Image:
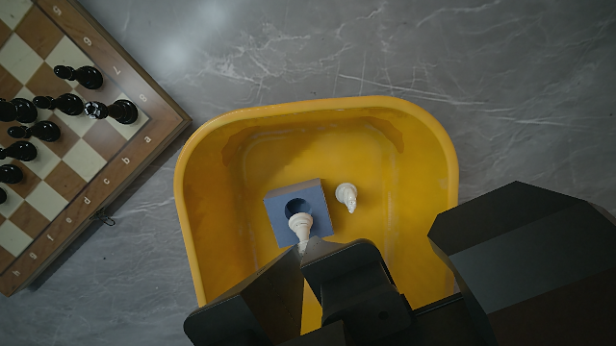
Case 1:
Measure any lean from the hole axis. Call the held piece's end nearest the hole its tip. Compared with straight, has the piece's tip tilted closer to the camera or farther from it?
Closer to the camera.
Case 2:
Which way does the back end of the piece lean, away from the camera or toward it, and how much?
Away from the camera, 24 degrees.
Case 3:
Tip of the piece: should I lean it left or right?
Right.
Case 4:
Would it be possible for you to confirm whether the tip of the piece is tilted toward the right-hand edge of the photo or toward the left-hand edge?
It is tilted toward the left-hand edge.
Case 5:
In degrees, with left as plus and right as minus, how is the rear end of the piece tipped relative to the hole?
-14°
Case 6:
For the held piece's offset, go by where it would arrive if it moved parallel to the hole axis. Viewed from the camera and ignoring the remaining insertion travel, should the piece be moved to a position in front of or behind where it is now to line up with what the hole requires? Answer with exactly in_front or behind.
in_front
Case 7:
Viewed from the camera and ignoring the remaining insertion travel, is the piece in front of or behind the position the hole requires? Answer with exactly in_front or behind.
behind
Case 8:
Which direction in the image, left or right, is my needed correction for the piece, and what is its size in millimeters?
Left, 3 mm
